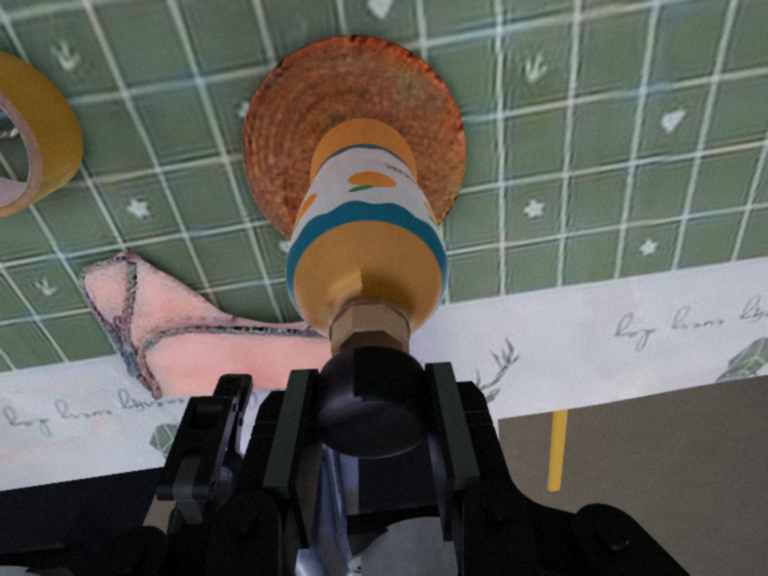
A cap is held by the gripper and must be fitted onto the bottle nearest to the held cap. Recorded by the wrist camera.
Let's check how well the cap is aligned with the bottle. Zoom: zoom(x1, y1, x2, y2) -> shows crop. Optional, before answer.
zoom(320, 300, 480, 460)
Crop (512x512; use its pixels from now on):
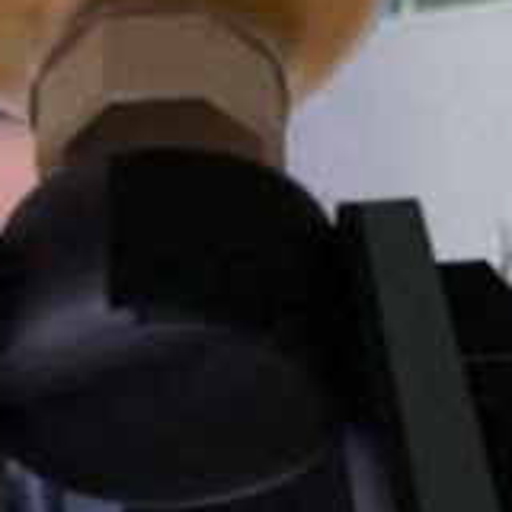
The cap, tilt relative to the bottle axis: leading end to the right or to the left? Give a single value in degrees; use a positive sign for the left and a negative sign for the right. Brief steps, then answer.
Leading end at [166, 244]
10 mm back along its center line: [169, 342]
If it were straight, that would be at [169, 328]
The difference has a component of 0.9 px to the left
At about 12.12 px/mm, that's 0.9 / 12.12 = 0.1 mm
Its back end leans asin(0.1 / 10) = 1° that way, so its leading end points to the right
=> -1
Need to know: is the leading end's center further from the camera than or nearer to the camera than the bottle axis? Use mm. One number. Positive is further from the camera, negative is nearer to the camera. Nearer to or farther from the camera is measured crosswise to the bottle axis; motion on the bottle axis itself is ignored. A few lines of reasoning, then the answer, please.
Leading end at [166, 244], bottle at [161, 187]
Gap along the axis ≈ 7.9 mm
Pushed straight on, it lands at [164, 185]
Its miss has a component of 2.2 px nearer to the camera
Scale that way ≈ 8.28 px/mm
Offset = 2.2 / 8.28 = 0.3 mm
=> -0.3
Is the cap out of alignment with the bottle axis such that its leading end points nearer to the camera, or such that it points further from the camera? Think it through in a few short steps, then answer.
If it were straight, the cap would be seen about 43° from end-on
It's seen about 53° from end-on
Its back end leans 53 - 43 = 10° further from the camera, so its leading end points nearer to the camera
=> Nearer
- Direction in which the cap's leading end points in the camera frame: [-0.04, -0.66, 0.75]
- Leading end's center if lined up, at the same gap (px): [163, 246]
